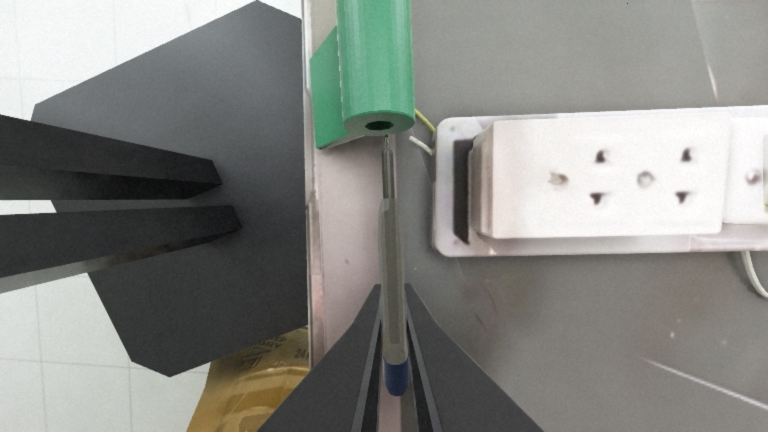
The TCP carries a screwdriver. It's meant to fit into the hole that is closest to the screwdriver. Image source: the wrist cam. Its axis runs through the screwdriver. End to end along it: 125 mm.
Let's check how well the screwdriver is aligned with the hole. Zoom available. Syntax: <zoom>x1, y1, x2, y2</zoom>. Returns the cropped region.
<zoom>340, 100, 450, 210</zoom>
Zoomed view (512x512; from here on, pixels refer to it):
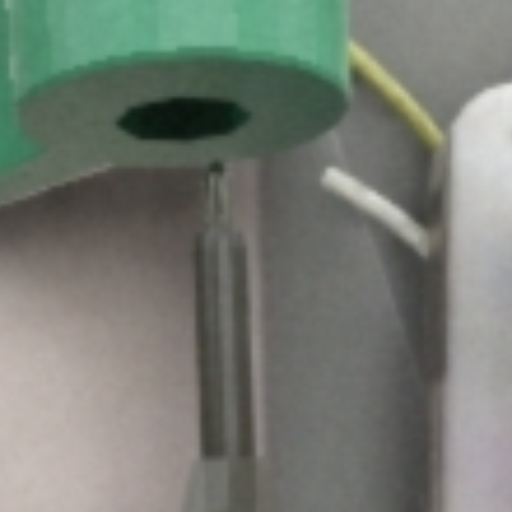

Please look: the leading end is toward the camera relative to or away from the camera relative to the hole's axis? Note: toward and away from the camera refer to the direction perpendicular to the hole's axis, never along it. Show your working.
Leading end at (215, 152), hole at (183, 120)
Gap along the axis ≈ 2.1 mm
Pushed straight in, it lands at (214, 130)
Its miss has a component of 11.1 px away from the camera
Scale that way ≈ 3.31 px/mm
Offset = 11.1 / 3.31 = 3.4 mm
Answer: away
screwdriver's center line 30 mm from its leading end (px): (228, 458)
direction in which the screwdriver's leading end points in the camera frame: [-0.04, -1.00, -0.08]
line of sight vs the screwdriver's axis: 74 deg
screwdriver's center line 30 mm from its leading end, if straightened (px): (231, 457)
